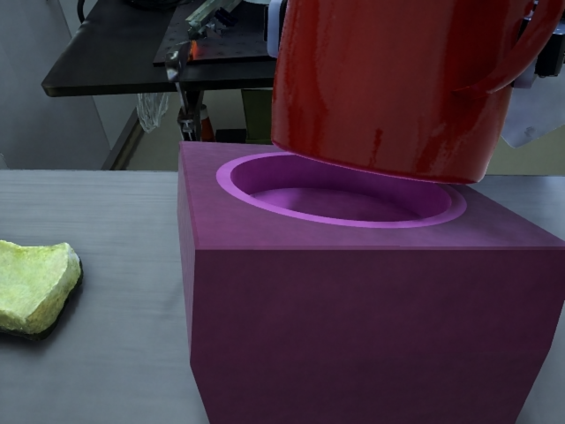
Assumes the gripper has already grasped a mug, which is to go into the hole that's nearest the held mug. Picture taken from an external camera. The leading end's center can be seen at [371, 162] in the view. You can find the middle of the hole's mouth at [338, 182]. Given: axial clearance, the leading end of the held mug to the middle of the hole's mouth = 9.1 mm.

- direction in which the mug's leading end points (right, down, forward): [-0.17, 0.96, 0.22]
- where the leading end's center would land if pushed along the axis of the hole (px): [367, 185]
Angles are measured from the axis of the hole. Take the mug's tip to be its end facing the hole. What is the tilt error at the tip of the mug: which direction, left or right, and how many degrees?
Left, 3°
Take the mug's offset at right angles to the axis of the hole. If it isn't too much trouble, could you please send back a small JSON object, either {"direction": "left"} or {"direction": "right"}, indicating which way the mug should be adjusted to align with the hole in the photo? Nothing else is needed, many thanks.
{"direction": "left"}
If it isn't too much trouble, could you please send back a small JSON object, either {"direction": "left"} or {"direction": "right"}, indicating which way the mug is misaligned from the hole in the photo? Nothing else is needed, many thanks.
{"direction": "right"}
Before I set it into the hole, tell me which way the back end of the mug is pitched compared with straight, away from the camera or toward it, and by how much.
Away from the camera by 7°
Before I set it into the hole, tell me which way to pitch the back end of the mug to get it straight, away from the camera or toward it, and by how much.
Toward the camera by 7°
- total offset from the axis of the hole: 11.1 mm
